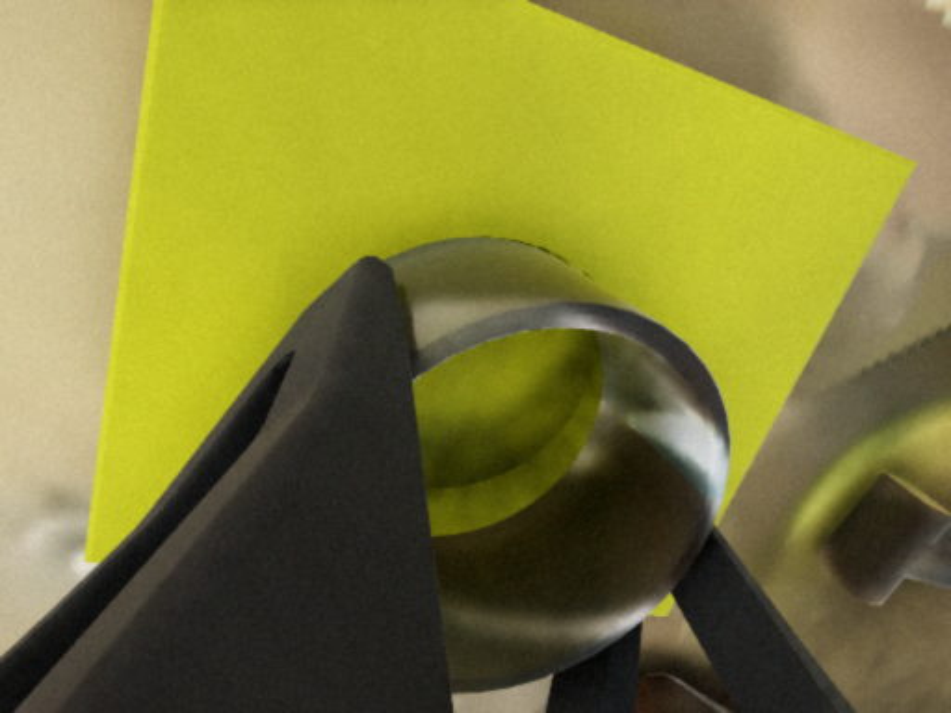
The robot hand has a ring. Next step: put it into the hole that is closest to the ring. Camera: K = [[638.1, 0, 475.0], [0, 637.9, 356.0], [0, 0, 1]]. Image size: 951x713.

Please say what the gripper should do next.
Swing the ring's tail end 6° to the left, pivoting on its leading end. Move the ring 1.1 mm to the right and 2.9 mm away from the viewer. Then slide it straight in.
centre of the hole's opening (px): (469, 408)
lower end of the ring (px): (462, 408)
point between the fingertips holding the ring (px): (511, 397)
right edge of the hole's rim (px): (630, 345)
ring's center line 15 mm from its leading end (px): (493, 459)
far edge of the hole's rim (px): (517, 531)
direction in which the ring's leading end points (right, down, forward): [-0.30, -0.39, 0.87]
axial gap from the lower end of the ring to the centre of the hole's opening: 4.1 mm
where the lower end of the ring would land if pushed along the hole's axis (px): (458, 396)
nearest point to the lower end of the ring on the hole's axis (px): (474, 420)
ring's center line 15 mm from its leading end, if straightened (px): (482, 461)
